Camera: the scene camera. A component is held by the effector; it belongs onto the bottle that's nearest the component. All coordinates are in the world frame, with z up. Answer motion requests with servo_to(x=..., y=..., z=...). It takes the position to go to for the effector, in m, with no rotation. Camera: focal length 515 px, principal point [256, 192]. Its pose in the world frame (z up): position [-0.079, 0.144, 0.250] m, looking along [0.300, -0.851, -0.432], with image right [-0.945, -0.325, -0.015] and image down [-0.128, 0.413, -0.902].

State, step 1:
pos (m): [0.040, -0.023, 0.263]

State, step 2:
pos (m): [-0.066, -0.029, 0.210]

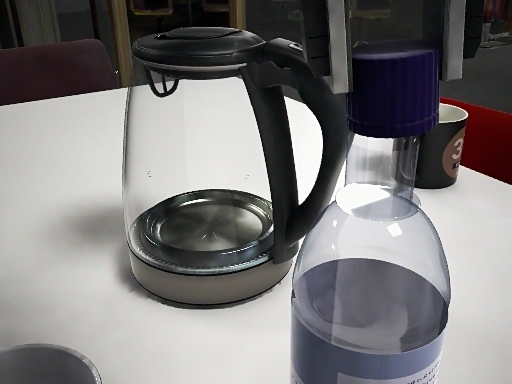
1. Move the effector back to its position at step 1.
servo_to(x=0.040, y=-0.023, z=0.263)

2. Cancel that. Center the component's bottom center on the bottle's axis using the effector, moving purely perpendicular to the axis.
servo_to(x=-0.063, y=-0.034, z=0.210)

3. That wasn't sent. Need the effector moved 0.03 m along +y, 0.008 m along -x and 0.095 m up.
servo_to(x=-0.074, y=0.001, z=0.305)
